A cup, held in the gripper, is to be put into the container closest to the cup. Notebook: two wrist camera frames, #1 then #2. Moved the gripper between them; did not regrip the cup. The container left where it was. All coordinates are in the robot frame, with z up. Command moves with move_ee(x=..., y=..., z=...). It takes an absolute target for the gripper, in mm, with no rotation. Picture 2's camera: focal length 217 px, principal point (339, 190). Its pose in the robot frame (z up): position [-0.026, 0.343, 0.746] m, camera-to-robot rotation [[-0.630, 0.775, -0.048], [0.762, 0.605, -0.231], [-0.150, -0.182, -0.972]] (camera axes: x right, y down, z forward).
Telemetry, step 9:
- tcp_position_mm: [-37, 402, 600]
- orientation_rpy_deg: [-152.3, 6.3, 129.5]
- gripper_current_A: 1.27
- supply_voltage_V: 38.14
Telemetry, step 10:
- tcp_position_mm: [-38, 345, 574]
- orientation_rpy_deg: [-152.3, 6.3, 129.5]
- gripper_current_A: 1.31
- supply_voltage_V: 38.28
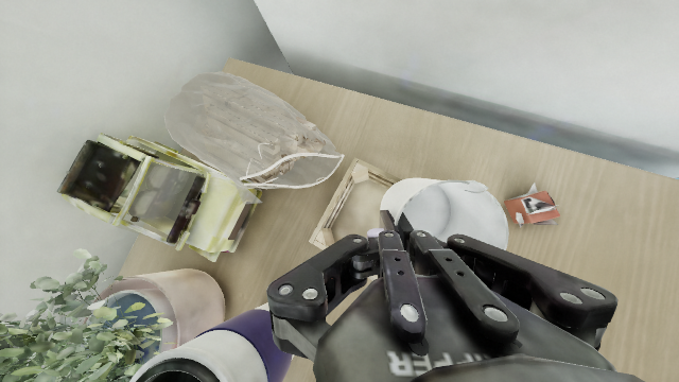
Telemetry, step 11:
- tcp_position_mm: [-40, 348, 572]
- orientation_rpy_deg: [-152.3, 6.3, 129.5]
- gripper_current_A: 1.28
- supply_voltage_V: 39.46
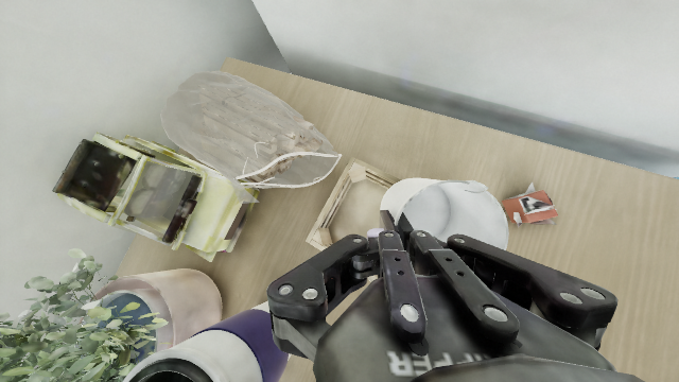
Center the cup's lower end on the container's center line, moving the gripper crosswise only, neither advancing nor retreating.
move_ee(x=-10, y=348, z=572)

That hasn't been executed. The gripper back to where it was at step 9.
move_ee(x=-37, y=402, z=600)

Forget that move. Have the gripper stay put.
move_ee(x=-40, y=348, z=572)
